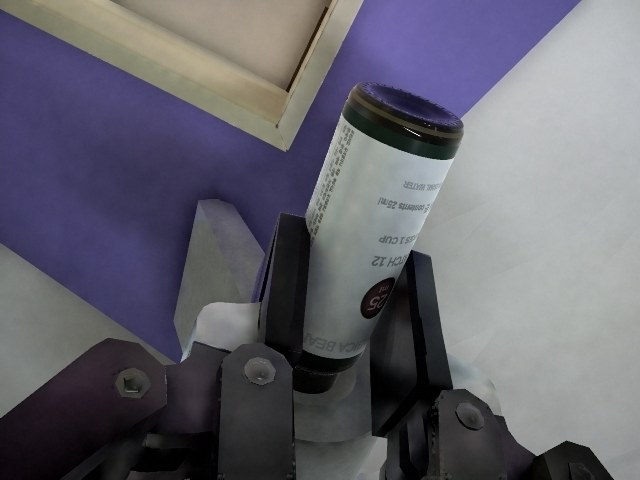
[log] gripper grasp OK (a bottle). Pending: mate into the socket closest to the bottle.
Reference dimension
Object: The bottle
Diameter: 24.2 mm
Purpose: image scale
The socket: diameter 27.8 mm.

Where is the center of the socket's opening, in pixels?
[304, 362]
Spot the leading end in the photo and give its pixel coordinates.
[302, 366]
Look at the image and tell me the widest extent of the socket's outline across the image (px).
109 px
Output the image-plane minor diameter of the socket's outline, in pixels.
74 px
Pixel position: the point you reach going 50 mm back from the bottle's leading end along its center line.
[374, 192]
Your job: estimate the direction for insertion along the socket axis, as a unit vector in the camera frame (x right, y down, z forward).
[-0.28, 0.82, 0.50]
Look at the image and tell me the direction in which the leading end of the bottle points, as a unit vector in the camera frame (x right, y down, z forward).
[-0.32, 0.84, 0.45]
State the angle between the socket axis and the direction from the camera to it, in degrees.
48°
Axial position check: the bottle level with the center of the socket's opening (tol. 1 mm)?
yes
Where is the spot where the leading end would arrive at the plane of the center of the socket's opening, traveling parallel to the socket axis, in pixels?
[301, 368]
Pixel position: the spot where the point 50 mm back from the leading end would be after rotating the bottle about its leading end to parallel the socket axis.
[367, 195]
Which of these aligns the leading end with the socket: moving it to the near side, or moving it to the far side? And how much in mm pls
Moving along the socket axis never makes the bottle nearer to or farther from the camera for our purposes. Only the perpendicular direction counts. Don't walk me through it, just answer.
far side, 3 mm
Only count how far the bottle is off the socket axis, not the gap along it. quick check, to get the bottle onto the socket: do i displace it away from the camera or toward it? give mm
away from the camera, 3 mm
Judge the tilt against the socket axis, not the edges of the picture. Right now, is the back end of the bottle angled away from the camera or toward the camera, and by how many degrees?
Away from the camera, 3 degrees
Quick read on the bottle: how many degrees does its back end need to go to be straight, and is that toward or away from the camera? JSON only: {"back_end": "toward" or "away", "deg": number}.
{"back_end": "toward", "deg": 3}
